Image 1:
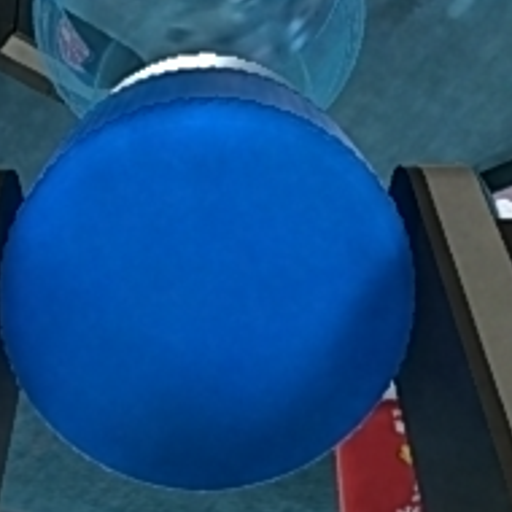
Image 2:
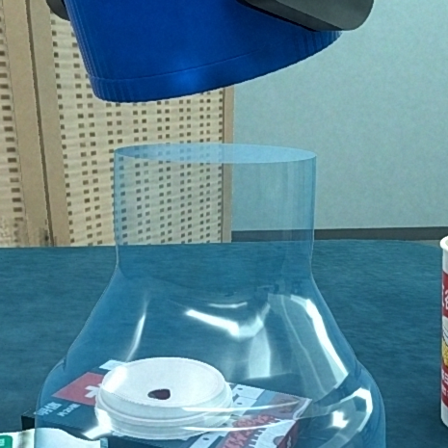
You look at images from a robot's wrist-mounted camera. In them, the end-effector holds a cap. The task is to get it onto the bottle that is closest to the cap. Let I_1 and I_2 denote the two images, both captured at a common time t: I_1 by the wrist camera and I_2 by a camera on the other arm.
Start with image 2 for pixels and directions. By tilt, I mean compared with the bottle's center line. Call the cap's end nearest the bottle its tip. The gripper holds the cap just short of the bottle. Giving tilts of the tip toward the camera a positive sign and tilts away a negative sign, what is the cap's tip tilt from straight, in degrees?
-12°
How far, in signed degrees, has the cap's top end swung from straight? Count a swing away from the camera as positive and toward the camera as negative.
-12°
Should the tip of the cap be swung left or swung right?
It should be swung left.
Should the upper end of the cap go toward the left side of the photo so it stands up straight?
No
